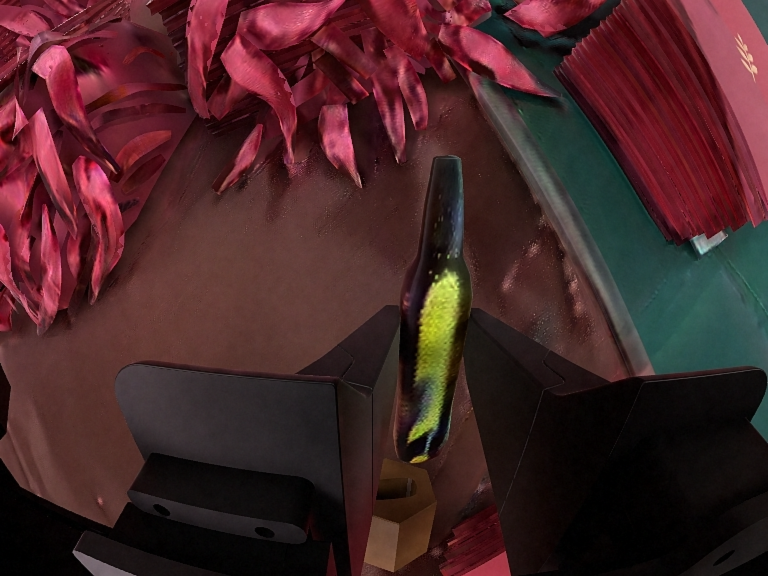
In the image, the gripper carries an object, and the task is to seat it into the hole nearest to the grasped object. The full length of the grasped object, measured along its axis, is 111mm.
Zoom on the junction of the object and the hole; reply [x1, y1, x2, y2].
[260, 246, 590, 576]
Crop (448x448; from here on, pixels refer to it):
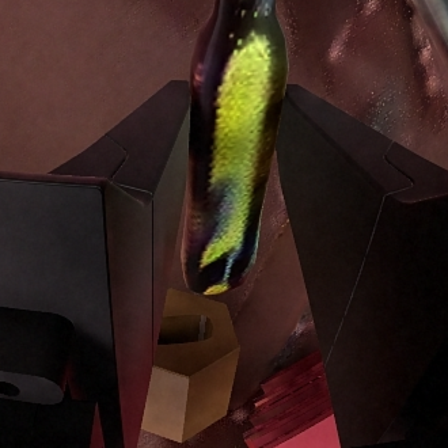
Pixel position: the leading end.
(214, 287)
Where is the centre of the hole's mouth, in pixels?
(179, 329)
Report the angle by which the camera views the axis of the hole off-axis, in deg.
43
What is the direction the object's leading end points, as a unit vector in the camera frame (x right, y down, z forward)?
[-0.01, 0.84, 0.54]
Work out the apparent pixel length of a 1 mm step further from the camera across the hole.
2.4
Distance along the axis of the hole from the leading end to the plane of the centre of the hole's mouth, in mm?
16.4 mm
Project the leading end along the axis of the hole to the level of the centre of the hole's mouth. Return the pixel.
(209, 326)
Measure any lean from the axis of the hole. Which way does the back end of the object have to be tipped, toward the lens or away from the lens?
Away from the lens
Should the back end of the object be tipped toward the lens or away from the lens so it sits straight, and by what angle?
Away from the lens, 15°
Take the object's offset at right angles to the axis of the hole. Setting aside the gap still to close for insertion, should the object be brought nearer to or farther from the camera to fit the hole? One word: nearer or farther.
nearer
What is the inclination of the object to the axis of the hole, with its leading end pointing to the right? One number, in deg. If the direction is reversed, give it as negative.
0
